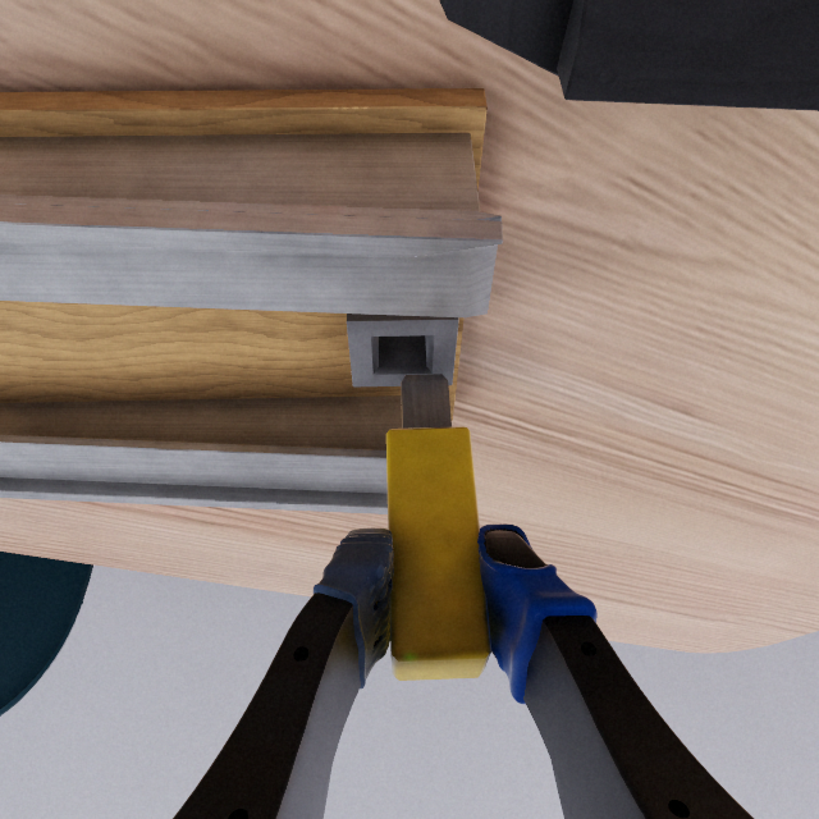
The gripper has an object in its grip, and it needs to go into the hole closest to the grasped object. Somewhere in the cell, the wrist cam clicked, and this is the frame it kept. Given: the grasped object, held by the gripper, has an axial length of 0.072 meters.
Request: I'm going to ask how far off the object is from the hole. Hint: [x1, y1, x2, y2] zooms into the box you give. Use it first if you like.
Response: [340, 230, 650, 540]
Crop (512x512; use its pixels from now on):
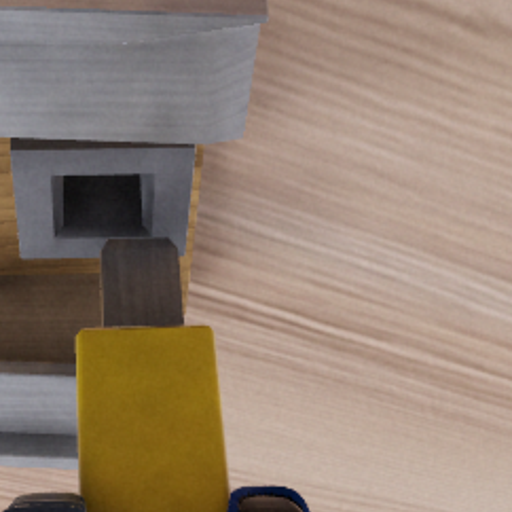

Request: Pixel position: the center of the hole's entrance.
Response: [103, 207]

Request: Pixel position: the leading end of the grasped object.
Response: [137, 255]

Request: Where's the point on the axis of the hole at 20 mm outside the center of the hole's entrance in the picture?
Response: [106, 312]

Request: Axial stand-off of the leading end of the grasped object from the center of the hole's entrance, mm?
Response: 7.2 mm

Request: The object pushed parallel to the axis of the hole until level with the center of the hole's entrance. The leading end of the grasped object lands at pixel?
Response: [135, 219]

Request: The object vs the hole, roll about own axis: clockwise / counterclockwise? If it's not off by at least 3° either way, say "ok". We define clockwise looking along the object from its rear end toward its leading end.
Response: ok

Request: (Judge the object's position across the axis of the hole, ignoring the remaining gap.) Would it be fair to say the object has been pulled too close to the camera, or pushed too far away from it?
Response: pushed

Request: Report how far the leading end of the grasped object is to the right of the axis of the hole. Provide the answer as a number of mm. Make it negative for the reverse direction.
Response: 5.2

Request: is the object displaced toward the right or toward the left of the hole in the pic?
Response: toward the right
